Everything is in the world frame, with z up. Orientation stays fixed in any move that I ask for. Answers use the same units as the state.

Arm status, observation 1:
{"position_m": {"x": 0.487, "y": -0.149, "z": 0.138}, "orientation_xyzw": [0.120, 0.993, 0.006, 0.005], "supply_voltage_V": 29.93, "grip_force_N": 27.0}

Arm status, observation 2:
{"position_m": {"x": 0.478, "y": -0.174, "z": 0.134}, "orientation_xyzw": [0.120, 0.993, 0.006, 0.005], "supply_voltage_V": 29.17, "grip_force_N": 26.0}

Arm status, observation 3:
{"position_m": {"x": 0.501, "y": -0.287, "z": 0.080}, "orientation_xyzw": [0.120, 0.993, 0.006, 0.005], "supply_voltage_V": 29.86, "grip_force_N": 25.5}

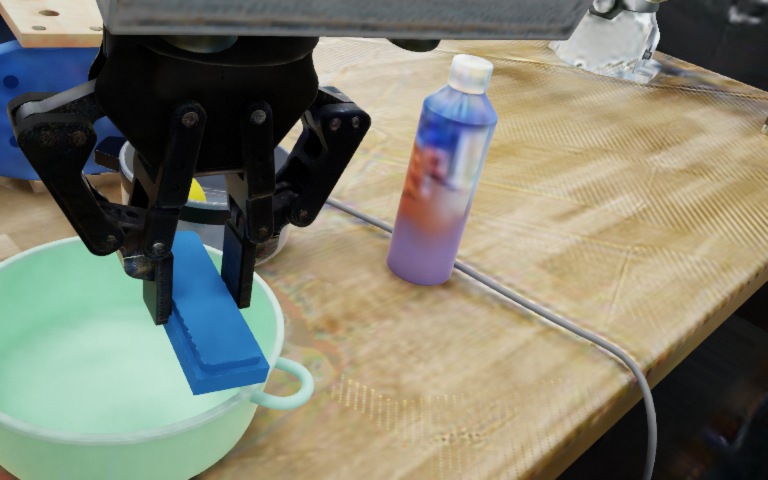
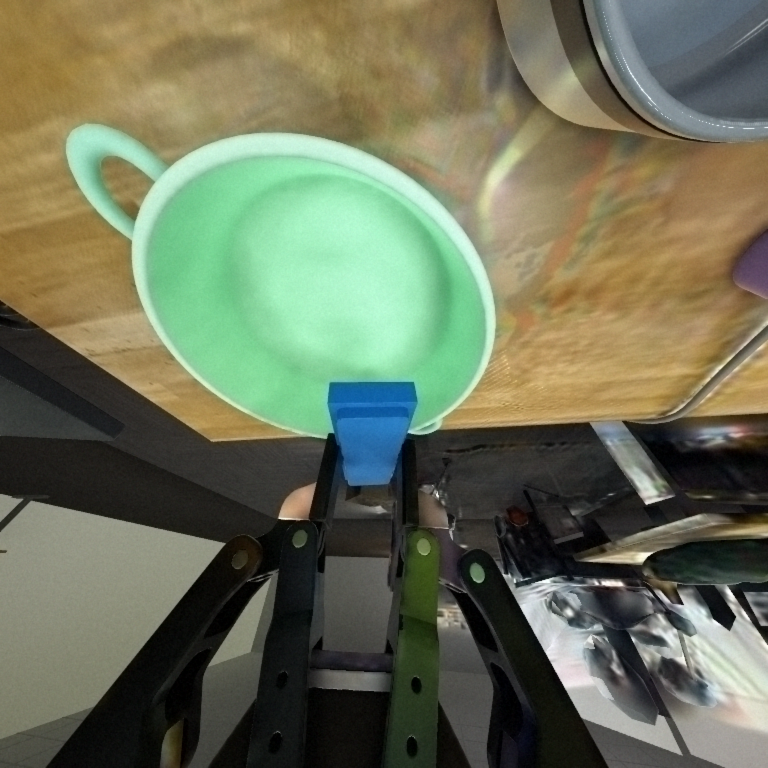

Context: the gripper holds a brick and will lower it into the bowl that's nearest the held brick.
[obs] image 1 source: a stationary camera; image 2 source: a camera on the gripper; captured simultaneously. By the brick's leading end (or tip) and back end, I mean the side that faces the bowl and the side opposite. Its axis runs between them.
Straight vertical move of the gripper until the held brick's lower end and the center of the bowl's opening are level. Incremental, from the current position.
{"x": 0.000, "y": 0.000, "z": -0.020}
